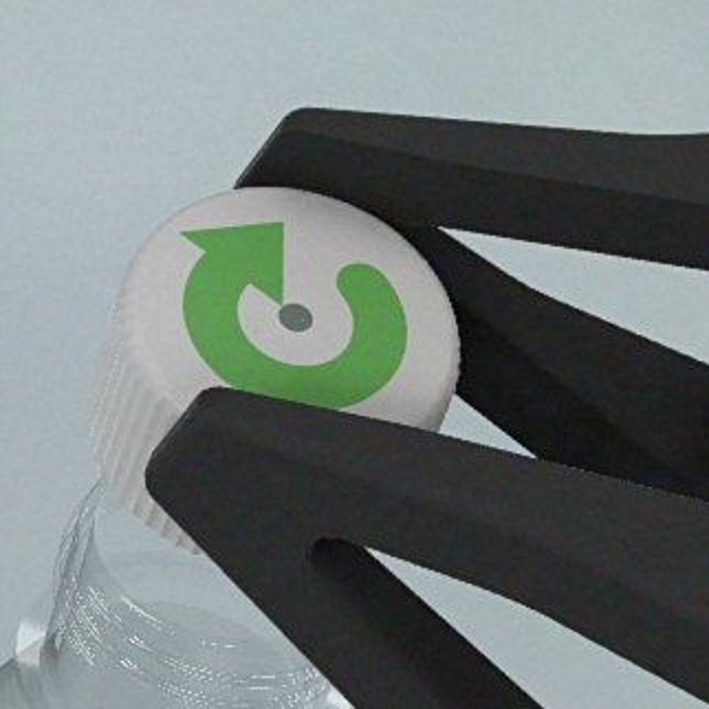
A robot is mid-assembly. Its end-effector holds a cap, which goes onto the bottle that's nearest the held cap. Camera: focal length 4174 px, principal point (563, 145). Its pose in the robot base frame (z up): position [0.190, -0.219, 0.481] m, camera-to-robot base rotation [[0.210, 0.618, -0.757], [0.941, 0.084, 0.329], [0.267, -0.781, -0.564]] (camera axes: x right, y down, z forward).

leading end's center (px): (255, 426)
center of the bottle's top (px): (223, 545)
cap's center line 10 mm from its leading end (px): (278, 363)
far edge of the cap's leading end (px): (295, 298)
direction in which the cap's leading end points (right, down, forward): [-0.26, 0.62, 0.74]
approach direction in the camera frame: [-0.27, 0.78, 0.56]
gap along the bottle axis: 14 mm
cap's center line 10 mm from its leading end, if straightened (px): (280, 344)
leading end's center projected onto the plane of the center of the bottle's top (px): (220, 540)
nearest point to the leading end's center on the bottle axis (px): (258, 432)

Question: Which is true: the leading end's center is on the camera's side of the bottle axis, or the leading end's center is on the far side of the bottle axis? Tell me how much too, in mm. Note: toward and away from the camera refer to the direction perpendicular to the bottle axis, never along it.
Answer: 1 mm to the far side

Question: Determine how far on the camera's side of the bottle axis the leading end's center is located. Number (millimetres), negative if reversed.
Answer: -1

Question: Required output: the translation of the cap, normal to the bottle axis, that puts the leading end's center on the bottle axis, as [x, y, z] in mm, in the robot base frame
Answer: [0.7, 0.2, 0.0]

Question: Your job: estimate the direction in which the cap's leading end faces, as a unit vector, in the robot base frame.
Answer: [-0.23, 0.05, -0.97]

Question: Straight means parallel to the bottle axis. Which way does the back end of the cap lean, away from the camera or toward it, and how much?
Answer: Toward the camera, 13 degrees.

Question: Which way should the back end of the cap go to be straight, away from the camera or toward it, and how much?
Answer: Away from the camera, 13 degrees.

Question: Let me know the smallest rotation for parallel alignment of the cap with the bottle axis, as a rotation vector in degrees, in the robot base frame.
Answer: [-3, -13, 0]
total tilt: 14°
